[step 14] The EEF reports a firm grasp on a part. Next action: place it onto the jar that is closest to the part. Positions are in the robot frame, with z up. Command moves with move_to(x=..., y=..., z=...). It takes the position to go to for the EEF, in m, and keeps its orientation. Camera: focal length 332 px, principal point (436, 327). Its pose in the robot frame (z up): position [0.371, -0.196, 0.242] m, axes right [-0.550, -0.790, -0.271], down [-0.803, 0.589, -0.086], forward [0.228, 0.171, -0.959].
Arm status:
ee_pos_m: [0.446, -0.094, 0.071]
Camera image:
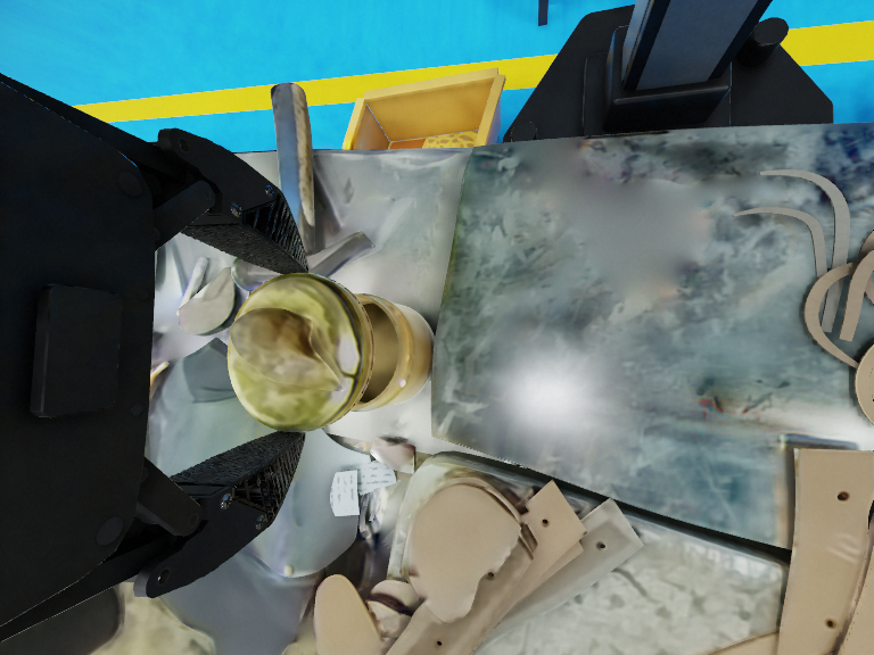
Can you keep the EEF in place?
move_to(x=0.446, y=-0.094, z=0.071)

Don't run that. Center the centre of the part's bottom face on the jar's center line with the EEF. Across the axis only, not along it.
move_to(x=0.447, y=-0.095, z=0.071)
